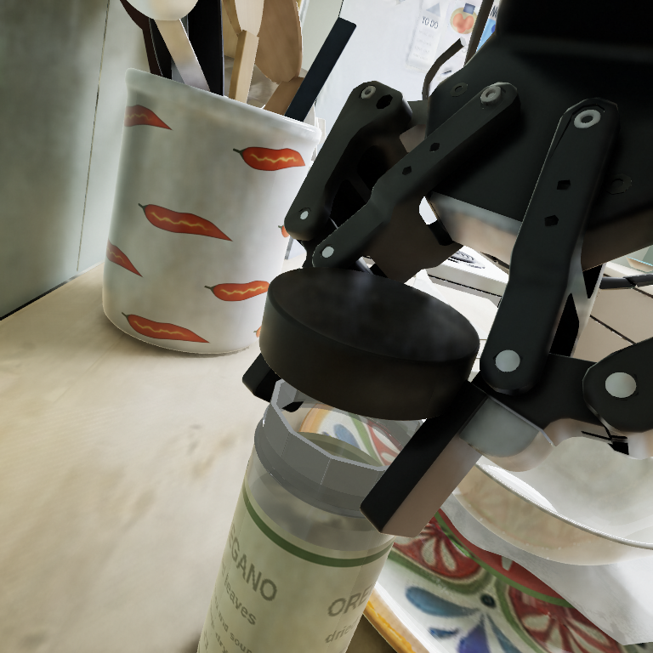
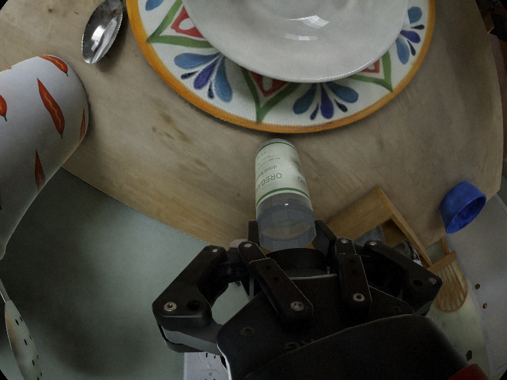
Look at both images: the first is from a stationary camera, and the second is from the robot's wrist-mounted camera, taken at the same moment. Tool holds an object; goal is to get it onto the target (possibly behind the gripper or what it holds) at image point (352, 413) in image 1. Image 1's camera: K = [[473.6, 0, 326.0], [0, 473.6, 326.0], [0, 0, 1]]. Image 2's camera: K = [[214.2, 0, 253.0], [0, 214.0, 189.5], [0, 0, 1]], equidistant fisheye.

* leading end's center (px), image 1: (361, 356)
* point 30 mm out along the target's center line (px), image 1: (389, 312)
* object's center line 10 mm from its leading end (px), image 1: (371, 320)
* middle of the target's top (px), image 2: (287, 237)
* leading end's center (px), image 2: (290, 262)
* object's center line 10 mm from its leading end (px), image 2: (292, 275)
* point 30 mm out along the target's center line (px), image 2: (292, 274)
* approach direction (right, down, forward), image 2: [-0.01, -0.68, 0.73]
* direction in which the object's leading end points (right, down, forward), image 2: [-0.02, -0.75, 0.66]
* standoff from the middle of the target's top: 18.4 mm
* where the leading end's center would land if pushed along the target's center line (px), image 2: (287, 241)
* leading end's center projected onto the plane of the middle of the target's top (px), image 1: (338, 419)
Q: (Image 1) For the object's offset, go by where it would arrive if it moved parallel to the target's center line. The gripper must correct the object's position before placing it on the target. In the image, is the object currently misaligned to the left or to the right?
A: To the left
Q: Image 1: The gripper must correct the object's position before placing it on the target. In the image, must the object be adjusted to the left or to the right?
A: To the right
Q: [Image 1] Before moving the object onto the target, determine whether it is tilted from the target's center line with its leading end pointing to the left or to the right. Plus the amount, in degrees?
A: 3.1 degrees right
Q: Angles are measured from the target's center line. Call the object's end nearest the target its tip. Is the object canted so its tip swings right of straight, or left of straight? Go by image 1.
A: Right
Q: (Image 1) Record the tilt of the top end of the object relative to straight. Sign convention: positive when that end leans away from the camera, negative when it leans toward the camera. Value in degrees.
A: -4.4°
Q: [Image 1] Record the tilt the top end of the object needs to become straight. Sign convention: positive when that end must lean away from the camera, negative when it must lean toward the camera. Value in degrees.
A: 4.4°
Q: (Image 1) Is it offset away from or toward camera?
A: Toward
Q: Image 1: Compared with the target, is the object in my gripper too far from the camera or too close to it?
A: It's too close to the camera.
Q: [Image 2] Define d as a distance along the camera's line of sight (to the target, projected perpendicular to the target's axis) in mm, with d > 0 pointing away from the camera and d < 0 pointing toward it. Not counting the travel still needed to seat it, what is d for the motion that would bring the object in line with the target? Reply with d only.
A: -6.0
